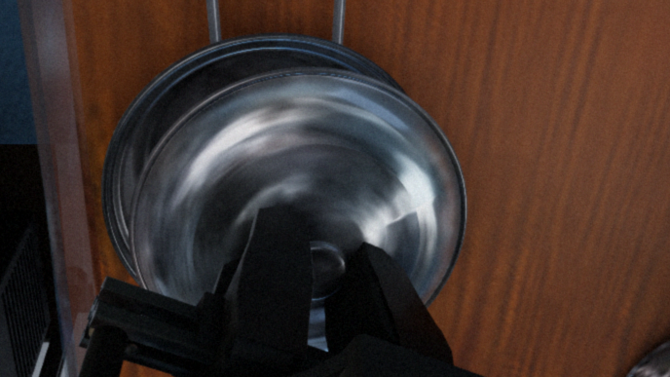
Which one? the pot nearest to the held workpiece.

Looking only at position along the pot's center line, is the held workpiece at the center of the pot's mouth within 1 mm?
No

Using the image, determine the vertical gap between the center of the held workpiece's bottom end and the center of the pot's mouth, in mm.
14.3

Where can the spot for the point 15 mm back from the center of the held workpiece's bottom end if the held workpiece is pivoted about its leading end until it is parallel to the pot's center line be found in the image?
x=308, y=258

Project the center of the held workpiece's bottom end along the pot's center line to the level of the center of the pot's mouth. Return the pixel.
x=294, y=208

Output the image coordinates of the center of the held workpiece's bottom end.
x=300, y=231

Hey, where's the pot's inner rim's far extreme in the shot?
x=308, y=326

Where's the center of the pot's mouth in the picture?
x=275, y=201

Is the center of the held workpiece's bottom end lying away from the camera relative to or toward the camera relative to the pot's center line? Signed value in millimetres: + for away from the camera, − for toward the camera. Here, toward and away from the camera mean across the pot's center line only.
4.0

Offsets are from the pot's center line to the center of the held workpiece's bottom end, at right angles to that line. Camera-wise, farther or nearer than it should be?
Farther

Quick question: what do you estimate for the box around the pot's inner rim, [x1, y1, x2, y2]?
[110, 39, 429, 329]

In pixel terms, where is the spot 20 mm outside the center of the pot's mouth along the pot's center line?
x=282, y=233

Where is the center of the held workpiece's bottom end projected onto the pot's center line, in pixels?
x=280, y=224

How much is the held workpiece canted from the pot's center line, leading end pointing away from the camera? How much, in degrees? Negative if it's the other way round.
1

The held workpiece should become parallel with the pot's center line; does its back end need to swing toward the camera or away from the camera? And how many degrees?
1° away

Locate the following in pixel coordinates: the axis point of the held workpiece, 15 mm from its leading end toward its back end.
x=308, y=258

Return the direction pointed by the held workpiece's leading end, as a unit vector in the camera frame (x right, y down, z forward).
[-0.17, -0.44, 0.88]
